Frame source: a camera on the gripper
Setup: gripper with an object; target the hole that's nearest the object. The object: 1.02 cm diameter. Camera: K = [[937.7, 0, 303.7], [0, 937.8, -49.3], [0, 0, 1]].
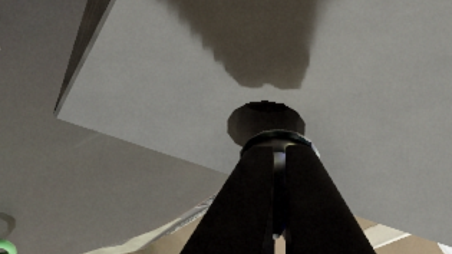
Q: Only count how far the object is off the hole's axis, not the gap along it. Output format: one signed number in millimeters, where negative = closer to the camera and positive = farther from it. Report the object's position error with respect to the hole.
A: -7.3
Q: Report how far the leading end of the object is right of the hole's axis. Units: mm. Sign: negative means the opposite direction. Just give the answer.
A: 2.0
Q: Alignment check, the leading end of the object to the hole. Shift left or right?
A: left
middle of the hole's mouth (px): (265, 127)
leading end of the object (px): (280, 149)
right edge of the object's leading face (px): (320, 151)
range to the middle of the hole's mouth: 13.3 cm
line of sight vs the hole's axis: 49°
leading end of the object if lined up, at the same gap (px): (262, 184)
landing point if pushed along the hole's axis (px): (282, 93)
